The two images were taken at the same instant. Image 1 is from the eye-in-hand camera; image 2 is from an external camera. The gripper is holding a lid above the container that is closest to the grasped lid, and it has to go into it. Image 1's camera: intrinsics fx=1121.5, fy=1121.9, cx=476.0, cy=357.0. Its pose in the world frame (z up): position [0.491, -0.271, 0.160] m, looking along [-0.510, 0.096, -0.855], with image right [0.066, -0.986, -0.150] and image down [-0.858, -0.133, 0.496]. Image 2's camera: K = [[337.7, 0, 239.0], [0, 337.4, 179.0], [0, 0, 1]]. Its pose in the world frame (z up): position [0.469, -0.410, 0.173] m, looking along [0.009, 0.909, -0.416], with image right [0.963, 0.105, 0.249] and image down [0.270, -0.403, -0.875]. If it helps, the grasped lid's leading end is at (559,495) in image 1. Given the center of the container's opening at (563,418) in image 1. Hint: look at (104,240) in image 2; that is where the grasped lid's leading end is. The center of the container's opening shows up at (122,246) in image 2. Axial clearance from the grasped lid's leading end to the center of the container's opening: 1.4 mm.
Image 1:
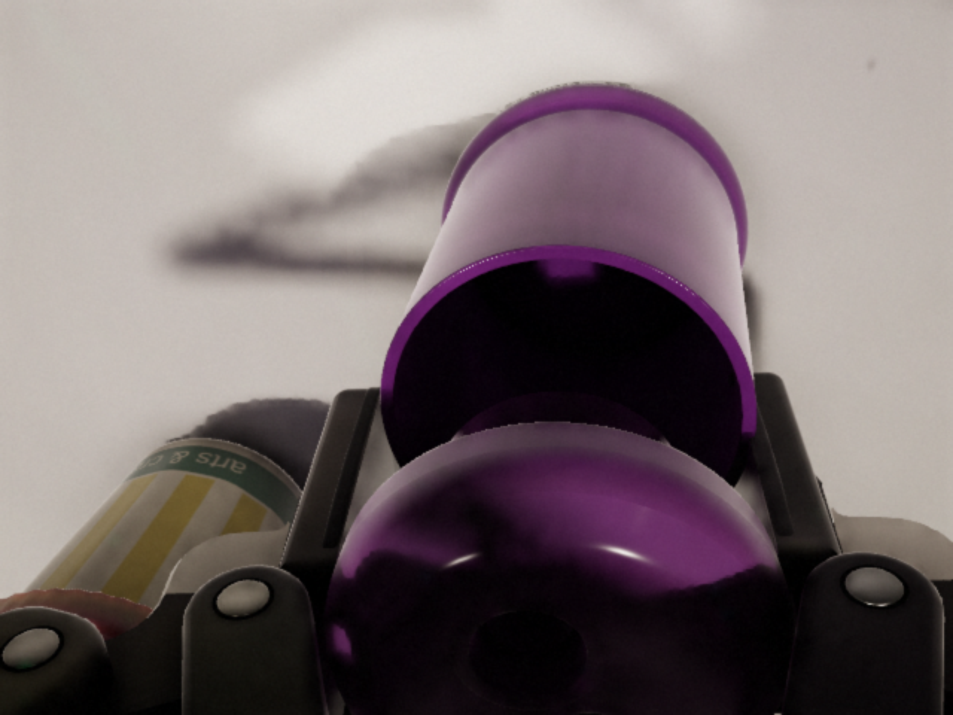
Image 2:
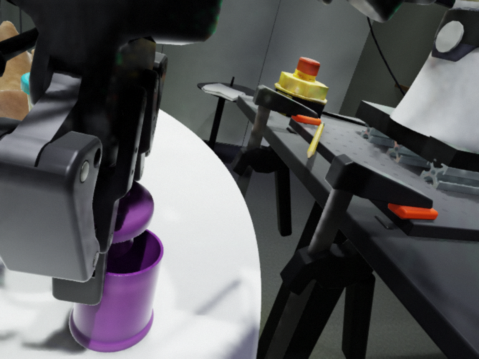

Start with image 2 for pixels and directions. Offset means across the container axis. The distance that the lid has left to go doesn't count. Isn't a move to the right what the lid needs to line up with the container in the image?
Yes
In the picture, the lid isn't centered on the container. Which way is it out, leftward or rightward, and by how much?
Leftward, 9.4 mm
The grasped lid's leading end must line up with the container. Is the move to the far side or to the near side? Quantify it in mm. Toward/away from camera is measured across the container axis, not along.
2.9 mm to the near side
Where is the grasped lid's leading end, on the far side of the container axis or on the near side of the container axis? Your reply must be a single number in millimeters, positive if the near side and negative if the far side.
-2.9
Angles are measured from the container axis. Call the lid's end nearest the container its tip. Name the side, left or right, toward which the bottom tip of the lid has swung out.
right
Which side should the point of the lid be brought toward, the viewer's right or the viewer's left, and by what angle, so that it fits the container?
The viewer's left, 2°
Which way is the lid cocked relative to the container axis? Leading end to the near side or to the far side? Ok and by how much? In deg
4° to the far side
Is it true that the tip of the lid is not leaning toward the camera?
Yes
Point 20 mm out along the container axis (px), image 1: (546,529)
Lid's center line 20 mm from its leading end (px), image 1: (556,618)
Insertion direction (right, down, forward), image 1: [0.15, -0.50, 0.85]
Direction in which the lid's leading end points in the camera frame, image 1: [0.08, -0.52, 0.85]
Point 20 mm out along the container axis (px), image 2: (126,215)
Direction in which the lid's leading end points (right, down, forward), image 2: [-0.23, 0.84, 0.48]
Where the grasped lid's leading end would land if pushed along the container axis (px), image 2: (103,242)
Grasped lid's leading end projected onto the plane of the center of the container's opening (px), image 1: (560,488)
